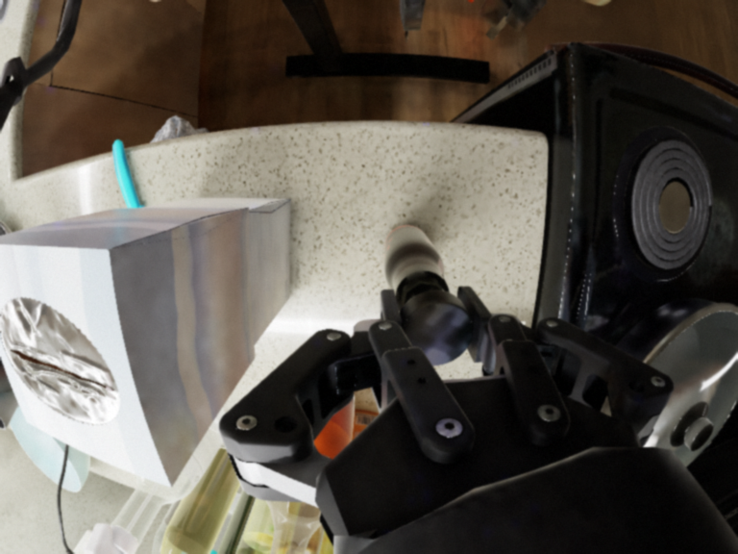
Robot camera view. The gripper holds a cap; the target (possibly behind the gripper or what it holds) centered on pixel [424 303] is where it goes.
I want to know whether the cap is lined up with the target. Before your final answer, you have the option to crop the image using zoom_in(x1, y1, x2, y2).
zoom_in(350, 200, 530, 380)
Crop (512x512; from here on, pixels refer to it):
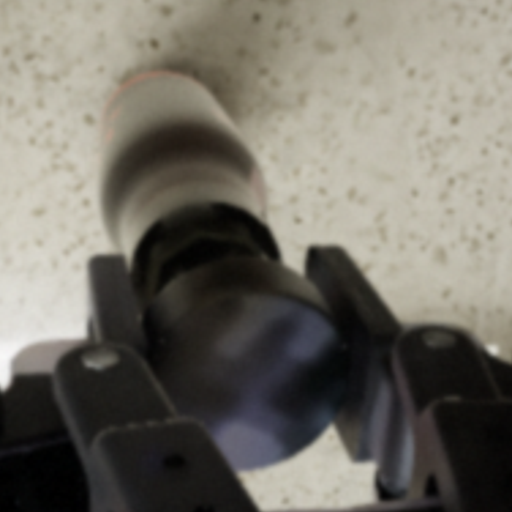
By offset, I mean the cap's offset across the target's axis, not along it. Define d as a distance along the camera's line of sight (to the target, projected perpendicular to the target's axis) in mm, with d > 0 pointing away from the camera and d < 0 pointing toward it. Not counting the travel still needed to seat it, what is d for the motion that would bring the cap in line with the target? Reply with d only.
6.1
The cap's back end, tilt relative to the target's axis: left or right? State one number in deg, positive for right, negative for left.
1
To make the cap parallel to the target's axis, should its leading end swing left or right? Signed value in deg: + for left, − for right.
-1
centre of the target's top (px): (212, 293)
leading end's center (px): (233, 346)
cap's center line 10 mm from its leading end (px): (245, 380)
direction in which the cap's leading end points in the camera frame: [-0.03, -0.40, 0.91]
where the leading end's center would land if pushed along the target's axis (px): (207, 265)
